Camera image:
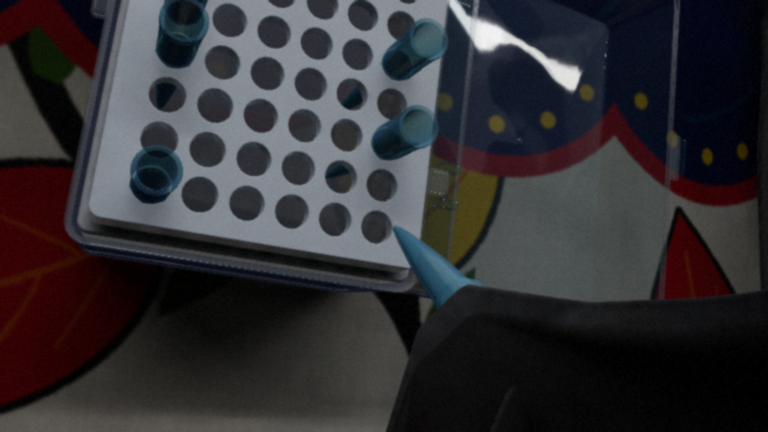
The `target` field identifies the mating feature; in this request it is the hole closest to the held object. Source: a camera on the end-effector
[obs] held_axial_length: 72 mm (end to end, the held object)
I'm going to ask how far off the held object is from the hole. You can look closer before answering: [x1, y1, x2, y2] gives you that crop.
[320, 140, 480, 300]
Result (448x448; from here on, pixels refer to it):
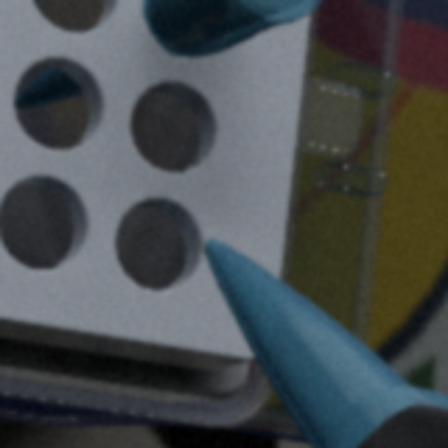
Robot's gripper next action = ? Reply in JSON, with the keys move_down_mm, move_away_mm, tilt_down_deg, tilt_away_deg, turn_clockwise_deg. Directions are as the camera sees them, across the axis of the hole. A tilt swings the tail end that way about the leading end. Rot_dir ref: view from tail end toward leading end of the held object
{"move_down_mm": -1.5, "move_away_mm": 0.6, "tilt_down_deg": -16, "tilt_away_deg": 15, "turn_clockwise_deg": 0}
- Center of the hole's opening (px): (159, 245)
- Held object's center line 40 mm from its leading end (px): (341, 395)
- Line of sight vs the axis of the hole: 21°
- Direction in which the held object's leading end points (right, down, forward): [-0.18, -0.21, 0.96]
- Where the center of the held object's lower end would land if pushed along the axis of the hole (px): (158, 263)
